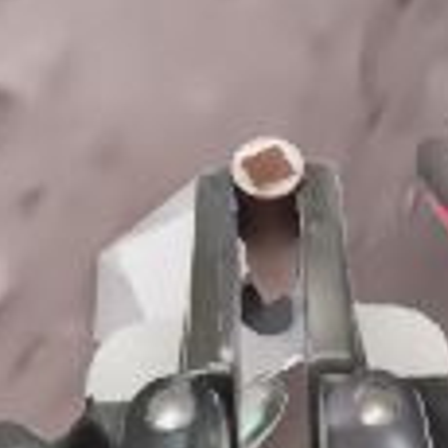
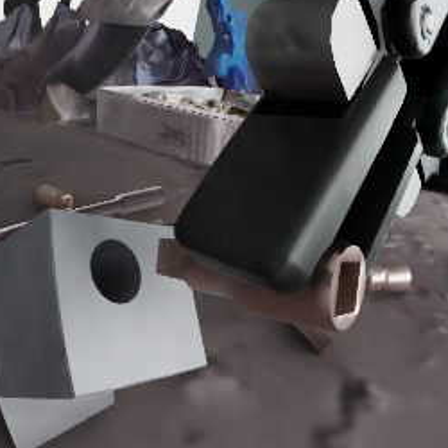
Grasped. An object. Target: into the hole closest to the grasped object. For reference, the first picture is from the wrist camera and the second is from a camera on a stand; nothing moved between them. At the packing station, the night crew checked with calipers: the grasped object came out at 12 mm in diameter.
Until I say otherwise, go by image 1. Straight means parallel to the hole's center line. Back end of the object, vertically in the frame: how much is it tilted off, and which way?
22°, up
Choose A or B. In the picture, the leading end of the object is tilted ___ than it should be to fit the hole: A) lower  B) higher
A
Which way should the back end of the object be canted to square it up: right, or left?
It should be canted right.
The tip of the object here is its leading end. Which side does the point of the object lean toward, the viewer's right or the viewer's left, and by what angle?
The viewer's right, 6°
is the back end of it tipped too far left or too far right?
left
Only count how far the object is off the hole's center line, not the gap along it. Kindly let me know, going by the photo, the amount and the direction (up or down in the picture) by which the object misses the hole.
Up, 1 mm
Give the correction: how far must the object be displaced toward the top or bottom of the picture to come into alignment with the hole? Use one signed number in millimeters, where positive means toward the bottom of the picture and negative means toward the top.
+1 mm
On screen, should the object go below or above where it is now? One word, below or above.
below
